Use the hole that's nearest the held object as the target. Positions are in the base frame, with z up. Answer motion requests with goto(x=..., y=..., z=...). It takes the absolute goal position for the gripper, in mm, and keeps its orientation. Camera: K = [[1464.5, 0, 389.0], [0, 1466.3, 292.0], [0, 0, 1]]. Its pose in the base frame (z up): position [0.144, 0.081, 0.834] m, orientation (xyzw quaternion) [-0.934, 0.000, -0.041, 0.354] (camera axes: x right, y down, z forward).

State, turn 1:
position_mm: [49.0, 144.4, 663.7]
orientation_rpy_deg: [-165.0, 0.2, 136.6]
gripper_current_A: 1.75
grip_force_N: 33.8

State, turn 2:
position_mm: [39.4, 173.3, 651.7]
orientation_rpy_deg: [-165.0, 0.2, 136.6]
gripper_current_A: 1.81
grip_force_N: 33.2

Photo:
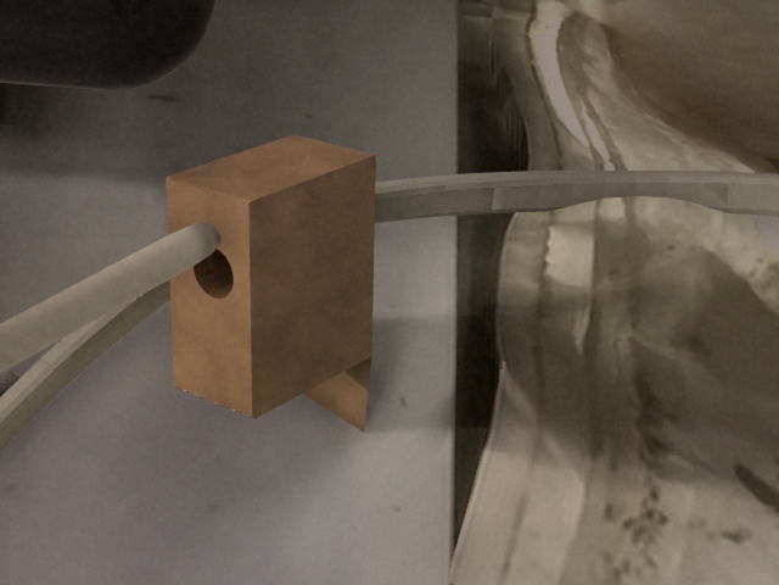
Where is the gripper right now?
[39.4, 173.3, 651.7]

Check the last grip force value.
33.2 N

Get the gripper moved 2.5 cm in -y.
goto(x=39.4, y=148.3, z=651.7)

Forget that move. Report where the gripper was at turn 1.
[49.0, 144.4, 663.7]
